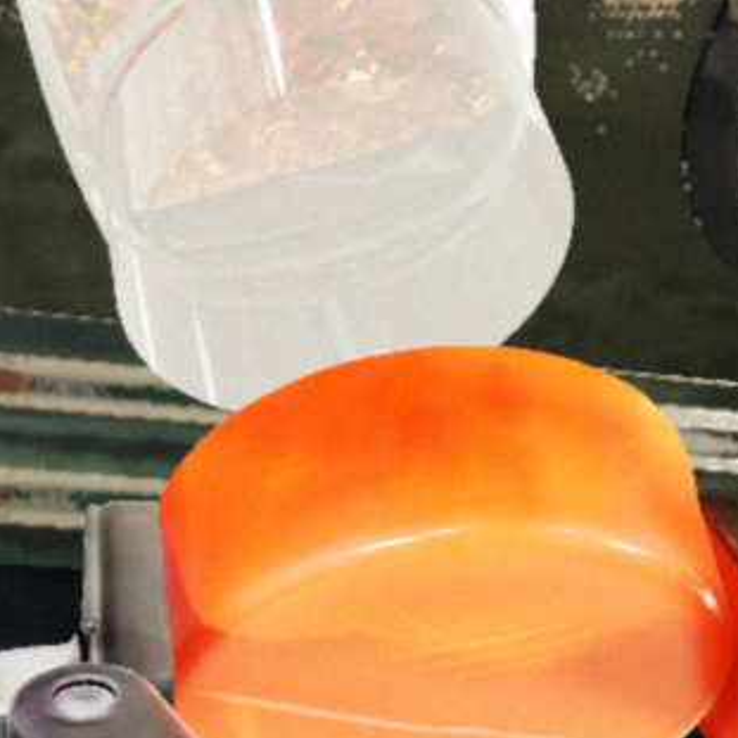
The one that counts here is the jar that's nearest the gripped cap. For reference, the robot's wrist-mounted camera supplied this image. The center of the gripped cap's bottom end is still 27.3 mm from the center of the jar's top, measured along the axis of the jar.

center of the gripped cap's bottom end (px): (414, 527)
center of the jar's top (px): (344, 267)
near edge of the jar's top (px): (296, 89)
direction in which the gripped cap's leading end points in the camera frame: [-0.03, -0.79, 0.61]
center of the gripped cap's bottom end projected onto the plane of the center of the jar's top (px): (364, 337)

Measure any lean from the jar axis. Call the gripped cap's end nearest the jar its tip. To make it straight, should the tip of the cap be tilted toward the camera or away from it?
The tip should be tilted 2° toward the camera.

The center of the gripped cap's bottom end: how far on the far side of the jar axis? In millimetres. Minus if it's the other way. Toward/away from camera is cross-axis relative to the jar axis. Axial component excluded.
12.0

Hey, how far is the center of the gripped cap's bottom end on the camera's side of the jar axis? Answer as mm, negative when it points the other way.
-12.0

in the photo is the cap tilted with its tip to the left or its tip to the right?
right

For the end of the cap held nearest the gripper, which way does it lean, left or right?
left
